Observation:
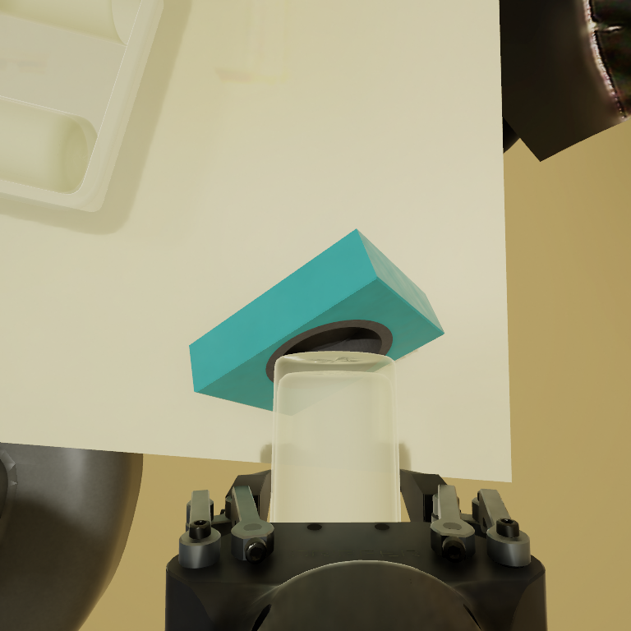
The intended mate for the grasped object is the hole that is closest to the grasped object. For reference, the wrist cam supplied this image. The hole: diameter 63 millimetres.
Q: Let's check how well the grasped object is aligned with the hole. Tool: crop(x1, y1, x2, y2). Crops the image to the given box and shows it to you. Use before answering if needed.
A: crop(160, 190, 550, 580)
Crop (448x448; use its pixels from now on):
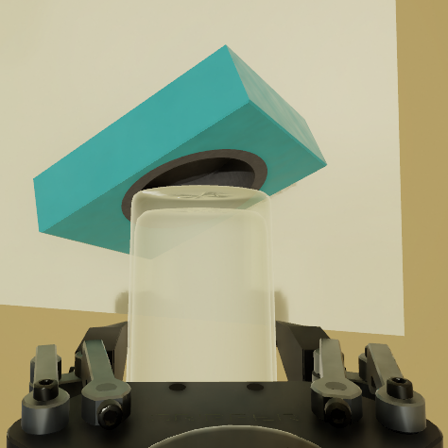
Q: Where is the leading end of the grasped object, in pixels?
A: [200, 193]
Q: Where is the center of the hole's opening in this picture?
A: [195, 193]
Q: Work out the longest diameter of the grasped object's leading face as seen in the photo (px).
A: 133
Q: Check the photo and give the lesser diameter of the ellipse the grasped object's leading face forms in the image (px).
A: 17
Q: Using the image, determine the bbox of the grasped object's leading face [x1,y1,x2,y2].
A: [134, 184, 267, 200]
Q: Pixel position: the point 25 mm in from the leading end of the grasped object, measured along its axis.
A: [201, 249]
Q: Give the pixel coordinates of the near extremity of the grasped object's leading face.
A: [190, 184]
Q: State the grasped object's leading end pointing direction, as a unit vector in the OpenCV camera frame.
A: [0.01, -0.98, 0.22]
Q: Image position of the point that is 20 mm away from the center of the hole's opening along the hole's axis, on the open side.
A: [206, 228]
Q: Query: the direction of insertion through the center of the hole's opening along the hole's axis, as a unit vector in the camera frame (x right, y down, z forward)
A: [-0.25, -0.81, 0.54]
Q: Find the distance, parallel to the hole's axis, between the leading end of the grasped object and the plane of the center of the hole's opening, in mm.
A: 13.4 mm
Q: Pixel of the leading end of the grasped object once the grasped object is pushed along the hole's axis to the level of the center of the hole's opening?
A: [193, 168]
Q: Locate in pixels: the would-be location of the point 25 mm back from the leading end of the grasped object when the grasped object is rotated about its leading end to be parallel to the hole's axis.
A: [217, 243]
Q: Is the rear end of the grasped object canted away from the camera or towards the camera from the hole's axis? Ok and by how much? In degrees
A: 19.2 deg away
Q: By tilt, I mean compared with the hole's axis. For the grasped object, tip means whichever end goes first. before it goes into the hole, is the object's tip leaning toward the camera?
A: yes
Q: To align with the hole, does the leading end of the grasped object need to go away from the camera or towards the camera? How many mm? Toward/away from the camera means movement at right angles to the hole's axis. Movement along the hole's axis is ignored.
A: 24.8 mm away
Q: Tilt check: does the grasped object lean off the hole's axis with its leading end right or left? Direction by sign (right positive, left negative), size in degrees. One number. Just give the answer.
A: 17.4
